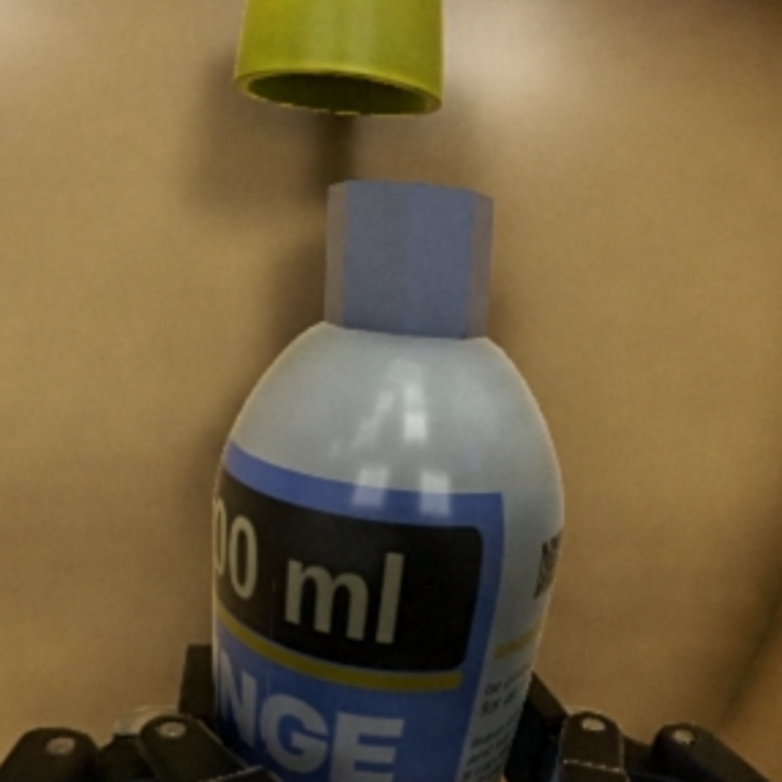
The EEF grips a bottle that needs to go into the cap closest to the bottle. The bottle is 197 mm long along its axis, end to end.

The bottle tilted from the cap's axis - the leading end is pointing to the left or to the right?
left
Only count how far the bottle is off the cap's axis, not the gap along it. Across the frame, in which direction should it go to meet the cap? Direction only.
left
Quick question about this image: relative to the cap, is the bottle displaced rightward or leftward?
It's displaced rightward.
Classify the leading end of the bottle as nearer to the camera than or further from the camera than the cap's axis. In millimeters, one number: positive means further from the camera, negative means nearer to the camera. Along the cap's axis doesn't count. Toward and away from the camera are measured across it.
5.7
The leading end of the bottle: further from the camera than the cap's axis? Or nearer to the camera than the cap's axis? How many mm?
further, 5.7 mm
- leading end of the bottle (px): (411, 191)
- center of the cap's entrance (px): (337, 95)
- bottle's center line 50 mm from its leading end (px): (393, 466)
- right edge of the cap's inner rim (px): (429, 106)
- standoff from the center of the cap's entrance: 14.5 mm
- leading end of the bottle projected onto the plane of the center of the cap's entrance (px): (418, 111)
